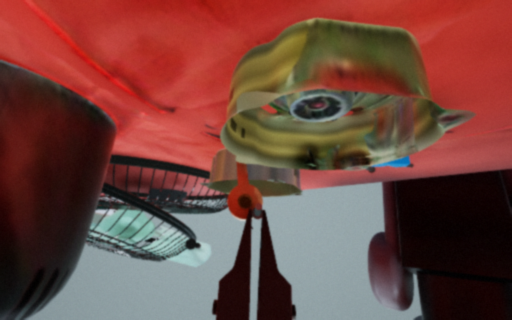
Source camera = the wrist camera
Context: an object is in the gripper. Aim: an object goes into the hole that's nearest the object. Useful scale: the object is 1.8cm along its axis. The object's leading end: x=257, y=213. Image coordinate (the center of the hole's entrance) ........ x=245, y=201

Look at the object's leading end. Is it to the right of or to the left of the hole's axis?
Right
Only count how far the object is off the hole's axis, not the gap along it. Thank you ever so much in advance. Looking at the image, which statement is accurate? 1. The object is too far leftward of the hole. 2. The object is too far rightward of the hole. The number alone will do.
2
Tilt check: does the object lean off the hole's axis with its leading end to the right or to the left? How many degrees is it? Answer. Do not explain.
Right, 2°
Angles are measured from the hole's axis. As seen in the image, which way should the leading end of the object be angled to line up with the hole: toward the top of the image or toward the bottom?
top
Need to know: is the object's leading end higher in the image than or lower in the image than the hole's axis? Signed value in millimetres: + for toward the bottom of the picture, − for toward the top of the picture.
7
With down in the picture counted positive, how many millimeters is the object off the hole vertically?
7 mm
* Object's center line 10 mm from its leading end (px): x=258, y=210
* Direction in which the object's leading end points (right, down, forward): [-0.03, 0.40, 0.92]
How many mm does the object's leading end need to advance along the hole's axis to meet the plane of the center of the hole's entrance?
Unclear when looking along the axis: roughly 0 to 8 mm. A look from the side would help.
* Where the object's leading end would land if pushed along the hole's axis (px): x=257, y=213
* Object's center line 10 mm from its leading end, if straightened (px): x=258, y=212
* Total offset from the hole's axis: 10 mm
